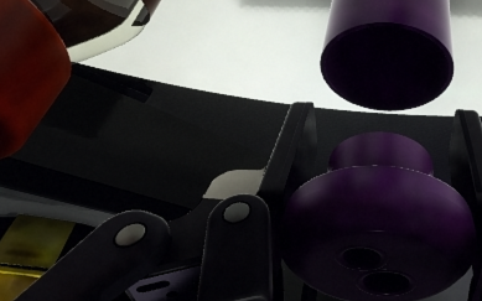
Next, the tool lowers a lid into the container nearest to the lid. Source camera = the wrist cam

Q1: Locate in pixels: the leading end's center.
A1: (380, 168)
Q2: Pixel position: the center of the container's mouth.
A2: (386, 73)
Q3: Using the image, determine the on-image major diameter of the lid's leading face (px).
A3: 104
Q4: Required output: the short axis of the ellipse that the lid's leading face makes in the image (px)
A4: 66
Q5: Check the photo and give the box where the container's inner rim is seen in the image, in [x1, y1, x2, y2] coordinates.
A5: [325, 26, 448, 108]
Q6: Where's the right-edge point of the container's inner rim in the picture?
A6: (448, 76)
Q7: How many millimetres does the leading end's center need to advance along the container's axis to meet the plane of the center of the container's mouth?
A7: 32.0 mm
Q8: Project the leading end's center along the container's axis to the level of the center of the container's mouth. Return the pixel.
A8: (385, 80)
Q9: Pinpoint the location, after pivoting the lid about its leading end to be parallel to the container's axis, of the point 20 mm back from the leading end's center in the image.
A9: (376, 240)
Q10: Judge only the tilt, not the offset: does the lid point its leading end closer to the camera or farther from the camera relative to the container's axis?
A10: farther
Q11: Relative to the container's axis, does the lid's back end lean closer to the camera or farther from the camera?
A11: closer
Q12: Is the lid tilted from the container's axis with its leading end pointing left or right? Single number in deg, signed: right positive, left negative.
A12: -1
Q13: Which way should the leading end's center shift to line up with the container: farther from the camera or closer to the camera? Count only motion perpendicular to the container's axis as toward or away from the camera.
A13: closer
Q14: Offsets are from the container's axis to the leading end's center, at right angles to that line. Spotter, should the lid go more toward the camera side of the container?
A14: Yes
